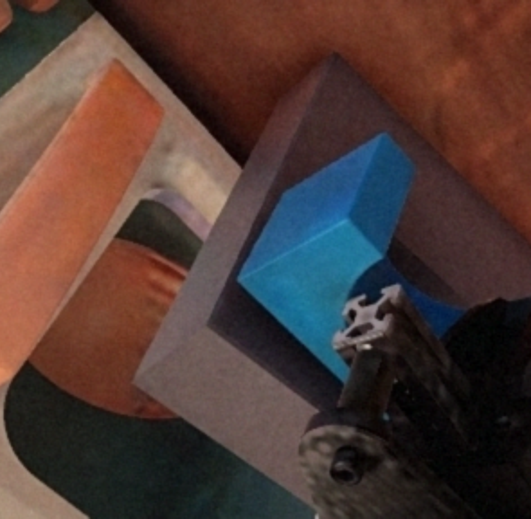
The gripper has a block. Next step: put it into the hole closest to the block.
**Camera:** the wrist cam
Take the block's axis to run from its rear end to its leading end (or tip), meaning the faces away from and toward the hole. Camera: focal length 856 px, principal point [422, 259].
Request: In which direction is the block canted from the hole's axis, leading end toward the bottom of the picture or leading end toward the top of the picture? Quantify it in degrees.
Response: 7 degrees up
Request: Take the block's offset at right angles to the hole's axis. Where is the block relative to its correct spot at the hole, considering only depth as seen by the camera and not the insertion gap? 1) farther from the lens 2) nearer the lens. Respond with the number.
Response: 2
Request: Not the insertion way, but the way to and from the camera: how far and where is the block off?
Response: 33.3 mm too close to the camera
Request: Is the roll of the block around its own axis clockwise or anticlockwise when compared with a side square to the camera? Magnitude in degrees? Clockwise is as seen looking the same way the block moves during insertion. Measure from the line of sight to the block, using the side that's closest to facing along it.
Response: 32 degrees anticlockwise
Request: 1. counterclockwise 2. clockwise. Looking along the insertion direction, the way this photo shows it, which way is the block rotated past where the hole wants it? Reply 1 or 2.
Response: 2
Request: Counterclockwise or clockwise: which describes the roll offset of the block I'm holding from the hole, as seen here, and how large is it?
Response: Clockwise, 2°.
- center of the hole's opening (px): [409, 295]
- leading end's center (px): [356, 330]
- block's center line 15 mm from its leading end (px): [410, 306]
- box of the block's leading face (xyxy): [233, 192, 451, 466]
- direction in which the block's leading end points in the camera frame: [-0.77, 0.37, 0.52]
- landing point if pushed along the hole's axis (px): [341, 340]
